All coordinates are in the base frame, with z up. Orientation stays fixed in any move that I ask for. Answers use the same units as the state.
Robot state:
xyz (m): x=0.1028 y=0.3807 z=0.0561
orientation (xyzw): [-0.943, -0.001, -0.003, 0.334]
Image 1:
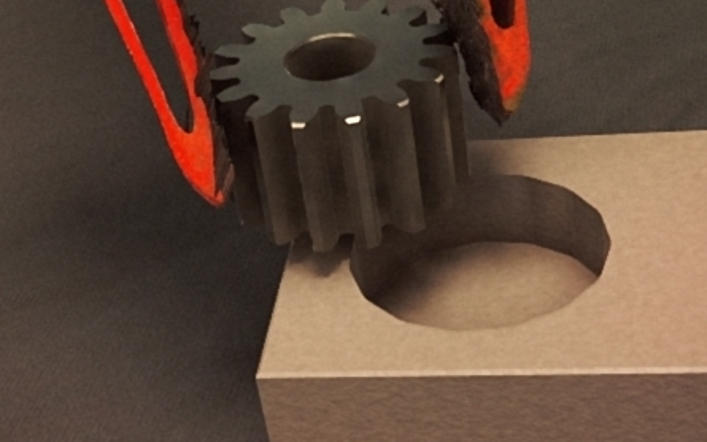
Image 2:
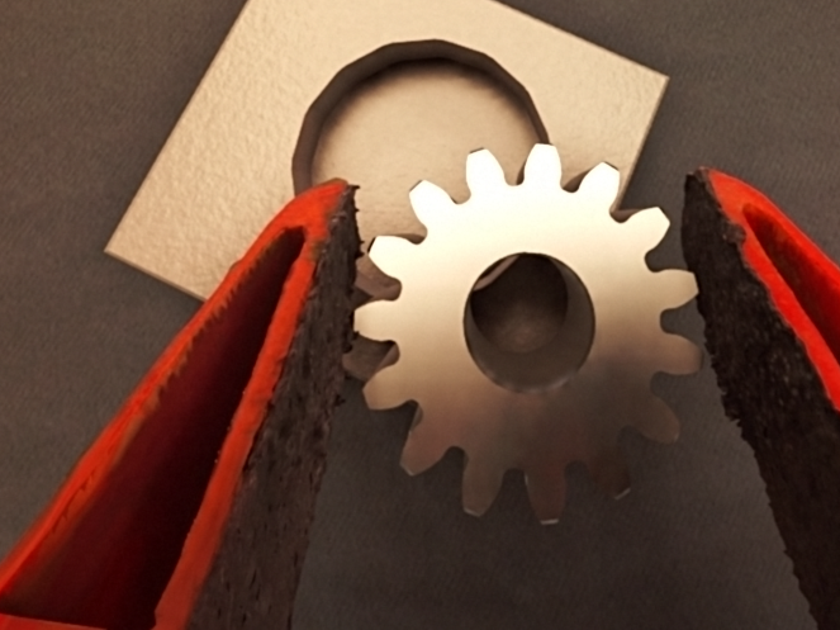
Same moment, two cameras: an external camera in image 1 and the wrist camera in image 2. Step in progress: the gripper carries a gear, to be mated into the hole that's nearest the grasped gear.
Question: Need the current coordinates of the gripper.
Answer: x=0.1028 y=0.3807 z=0.0561
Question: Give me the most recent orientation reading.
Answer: [-0.943, -0.001, -0.003, 0.334]
